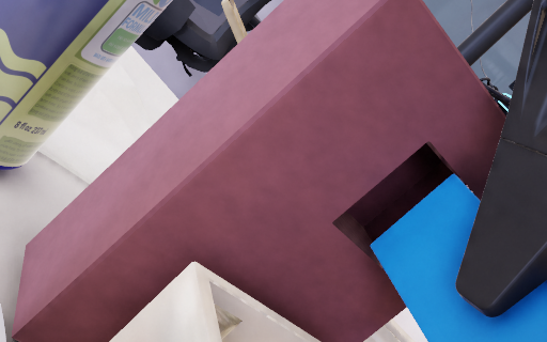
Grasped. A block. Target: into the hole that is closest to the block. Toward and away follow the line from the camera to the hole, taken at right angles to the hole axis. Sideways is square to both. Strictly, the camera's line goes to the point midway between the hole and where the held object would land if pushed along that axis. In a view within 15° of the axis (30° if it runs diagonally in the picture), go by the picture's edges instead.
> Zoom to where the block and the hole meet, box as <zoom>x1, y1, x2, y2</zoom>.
<zoom>240, 52, 530, 342</zoom>
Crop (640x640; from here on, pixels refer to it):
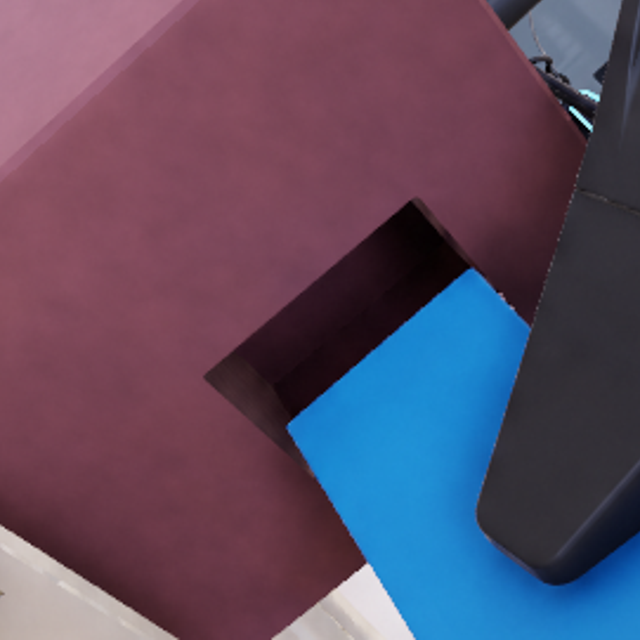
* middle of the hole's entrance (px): [380, 362]
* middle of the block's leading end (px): [438, 407]
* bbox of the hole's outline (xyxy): [201, 194, 548, 509]
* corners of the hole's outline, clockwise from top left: [201, 377], [416, 194], [548, 349], [348, 509]
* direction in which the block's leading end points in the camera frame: [-0.23, -0.50, 0.84]
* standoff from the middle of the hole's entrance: 8.2 mm
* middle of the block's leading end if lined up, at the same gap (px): [408, 400]
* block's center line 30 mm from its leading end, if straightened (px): [567, 573]
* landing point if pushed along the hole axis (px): [410, 370]
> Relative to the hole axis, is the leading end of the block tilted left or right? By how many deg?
0°
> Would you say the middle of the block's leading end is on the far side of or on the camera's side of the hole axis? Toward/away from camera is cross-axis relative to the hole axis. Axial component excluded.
far side
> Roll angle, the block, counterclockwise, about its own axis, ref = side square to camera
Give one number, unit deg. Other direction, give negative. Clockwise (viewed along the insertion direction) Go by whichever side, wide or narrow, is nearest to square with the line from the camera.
6
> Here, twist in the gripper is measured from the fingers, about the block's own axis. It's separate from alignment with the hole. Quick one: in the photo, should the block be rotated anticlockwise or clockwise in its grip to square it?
It should be rotated clockwise in its grip.
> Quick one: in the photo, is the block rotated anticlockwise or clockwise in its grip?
It's rotated anticlockwise in its grip.
